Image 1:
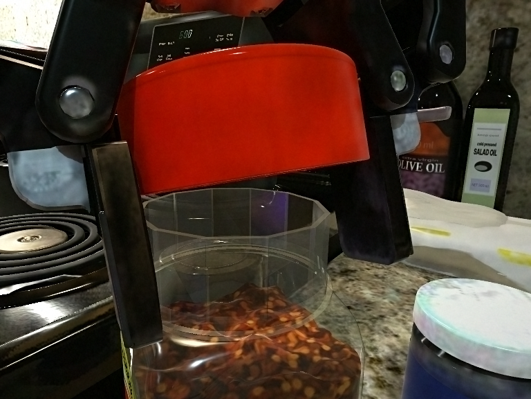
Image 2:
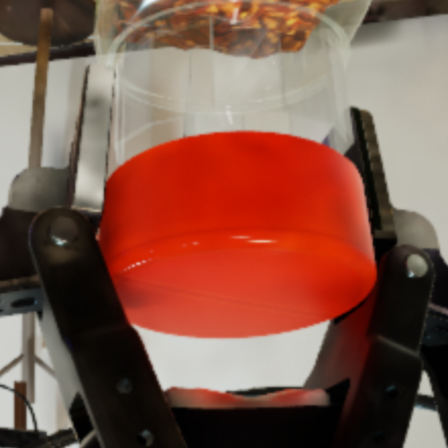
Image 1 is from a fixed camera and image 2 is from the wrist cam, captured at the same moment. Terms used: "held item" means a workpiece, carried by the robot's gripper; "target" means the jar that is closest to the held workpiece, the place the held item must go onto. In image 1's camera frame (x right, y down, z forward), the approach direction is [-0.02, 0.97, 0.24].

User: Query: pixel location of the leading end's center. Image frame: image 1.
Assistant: [251, 178]

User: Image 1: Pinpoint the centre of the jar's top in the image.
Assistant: [233, 207]

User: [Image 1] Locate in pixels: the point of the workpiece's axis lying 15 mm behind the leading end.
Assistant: [241, 116]

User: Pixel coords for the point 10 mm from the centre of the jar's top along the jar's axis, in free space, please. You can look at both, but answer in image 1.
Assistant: [233, 169]

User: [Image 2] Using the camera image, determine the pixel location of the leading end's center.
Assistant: [232, 205]

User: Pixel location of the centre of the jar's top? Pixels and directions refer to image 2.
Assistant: [233, 154]

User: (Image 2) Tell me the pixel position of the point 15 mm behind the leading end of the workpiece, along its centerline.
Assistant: [235, 268]

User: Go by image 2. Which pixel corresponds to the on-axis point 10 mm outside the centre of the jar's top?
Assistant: [235, 200]

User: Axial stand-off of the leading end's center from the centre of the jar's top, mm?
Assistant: 9.0 mm

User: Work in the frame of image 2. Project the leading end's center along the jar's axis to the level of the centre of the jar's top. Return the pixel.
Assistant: [230, 165]

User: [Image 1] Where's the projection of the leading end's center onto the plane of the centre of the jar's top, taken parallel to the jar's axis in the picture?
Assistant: [251, 213]

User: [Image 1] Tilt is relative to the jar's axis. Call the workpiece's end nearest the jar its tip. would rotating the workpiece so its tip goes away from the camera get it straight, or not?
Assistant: yes

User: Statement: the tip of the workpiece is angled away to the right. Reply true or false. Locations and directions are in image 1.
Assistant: true

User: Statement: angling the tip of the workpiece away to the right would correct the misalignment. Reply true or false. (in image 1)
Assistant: false

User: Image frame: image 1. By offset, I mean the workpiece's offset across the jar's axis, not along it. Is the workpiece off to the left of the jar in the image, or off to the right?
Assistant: It's off to the right.

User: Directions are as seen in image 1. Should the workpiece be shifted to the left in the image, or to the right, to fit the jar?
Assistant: It should be shifted to the left.

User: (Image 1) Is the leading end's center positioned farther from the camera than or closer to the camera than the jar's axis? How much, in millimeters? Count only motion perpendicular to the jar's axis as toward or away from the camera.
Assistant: 6.2 mm closer

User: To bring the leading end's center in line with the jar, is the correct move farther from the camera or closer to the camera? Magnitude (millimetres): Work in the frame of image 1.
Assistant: 6.2 mm farther
